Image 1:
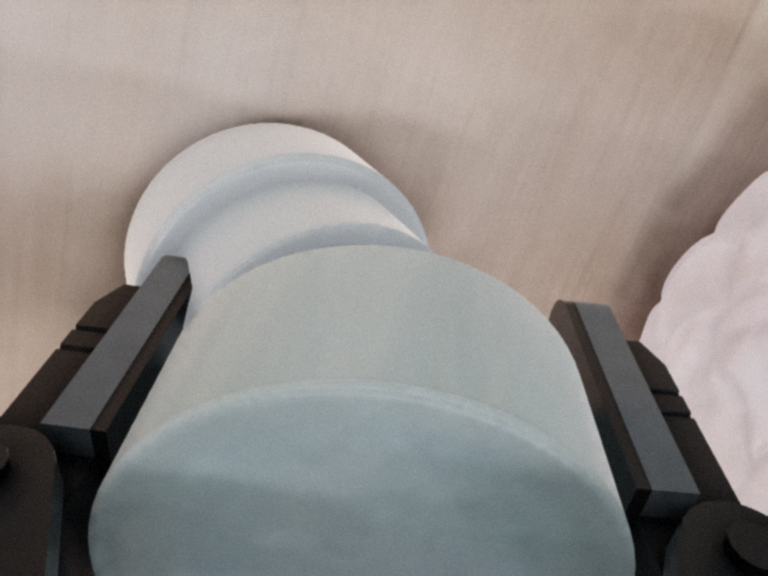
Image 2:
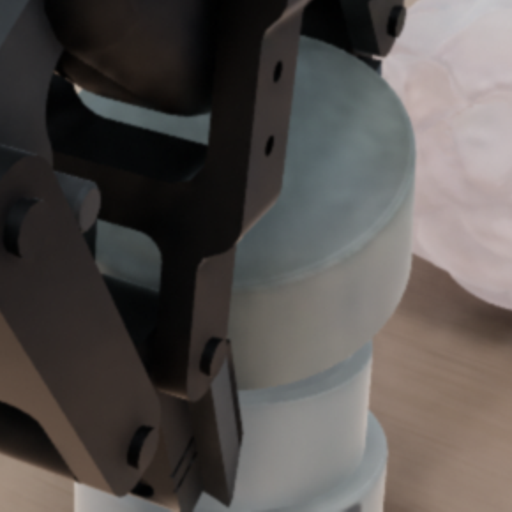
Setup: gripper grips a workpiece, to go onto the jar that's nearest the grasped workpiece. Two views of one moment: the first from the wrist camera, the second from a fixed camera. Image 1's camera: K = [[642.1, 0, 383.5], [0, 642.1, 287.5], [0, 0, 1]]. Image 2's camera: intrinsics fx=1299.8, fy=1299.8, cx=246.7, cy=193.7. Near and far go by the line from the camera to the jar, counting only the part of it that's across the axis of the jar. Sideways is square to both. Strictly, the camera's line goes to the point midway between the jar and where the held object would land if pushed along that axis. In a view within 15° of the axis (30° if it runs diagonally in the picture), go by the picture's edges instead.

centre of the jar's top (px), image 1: (332, 363)
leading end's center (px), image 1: (372, 426)
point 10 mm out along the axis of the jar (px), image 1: (357, 404)
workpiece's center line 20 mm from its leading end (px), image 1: (360, 566)
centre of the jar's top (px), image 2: (235, 334)
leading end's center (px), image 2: (240, 249)
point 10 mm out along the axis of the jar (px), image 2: (237, 277)
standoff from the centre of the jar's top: 15 mm
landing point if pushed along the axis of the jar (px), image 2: (236, 333)
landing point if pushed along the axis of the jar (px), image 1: (334, 363)

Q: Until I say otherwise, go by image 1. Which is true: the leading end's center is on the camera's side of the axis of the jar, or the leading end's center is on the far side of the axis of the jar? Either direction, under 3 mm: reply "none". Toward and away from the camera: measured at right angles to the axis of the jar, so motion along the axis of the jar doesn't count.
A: none

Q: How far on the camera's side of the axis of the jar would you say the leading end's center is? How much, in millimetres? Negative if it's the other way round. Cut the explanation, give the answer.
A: 0

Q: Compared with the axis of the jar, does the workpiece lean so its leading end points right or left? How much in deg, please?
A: right, 25 degrees
